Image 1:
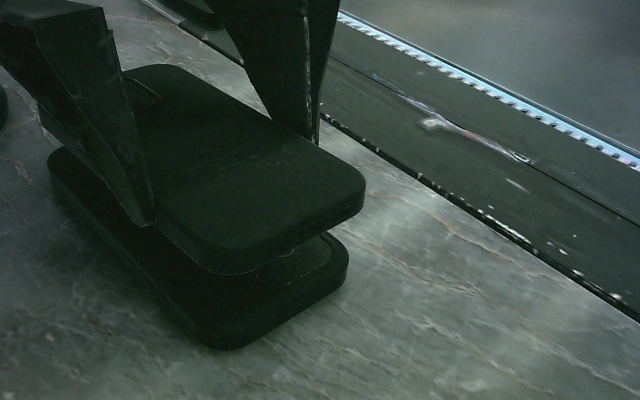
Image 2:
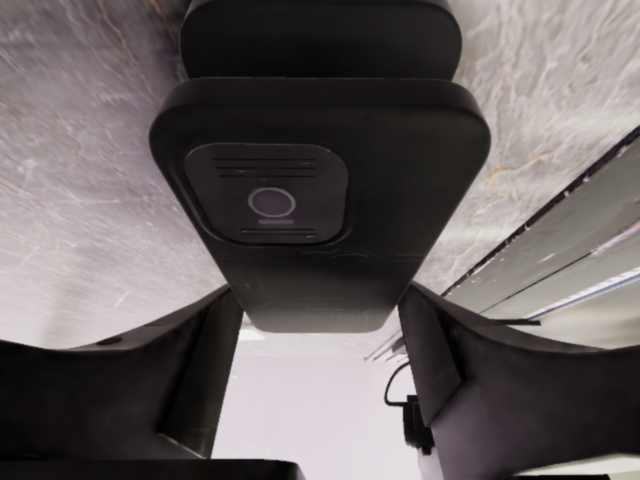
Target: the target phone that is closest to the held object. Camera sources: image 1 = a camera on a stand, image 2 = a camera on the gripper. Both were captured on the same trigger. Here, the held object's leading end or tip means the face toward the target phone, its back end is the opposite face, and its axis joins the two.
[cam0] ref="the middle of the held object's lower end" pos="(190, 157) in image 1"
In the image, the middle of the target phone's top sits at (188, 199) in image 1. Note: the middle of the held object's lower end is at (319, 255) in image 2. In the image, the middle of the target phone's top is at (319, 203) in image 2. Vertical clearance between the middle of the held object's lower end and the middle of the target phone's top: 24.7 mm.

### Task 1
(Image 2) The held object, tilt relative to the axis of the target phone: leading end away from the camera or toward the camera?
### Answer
Away
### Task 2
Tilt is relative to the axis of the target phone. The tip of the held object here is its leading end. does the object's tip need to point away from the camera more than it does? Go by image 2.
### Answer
no
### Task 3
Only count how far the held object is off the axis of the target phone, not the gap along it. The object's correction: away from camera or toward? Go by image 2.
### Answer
Toward the camera.
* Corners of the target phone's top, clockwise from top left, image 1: (38, 151), (168, 111), (360, 254), (219, 338)
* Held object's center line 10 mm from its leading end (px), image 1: (189, 137)
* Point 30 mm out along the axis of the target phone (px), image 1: (186, 144)
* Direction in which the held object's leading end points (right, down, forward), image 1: [-0.06, 0.82, 0.57]
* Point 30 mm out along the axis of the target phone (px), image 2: (319, 264)
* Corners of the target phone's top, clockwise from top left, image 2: (163, 11), (478, 14), (374, 270), (263, 269)
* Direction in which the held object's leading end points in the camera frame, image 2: [0.00, -0.84, 0.54]
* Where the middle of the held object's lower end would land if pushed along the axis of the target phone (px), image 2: (319, 207)
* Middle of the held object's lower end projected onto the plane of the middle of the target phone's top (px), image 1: (192, 203)
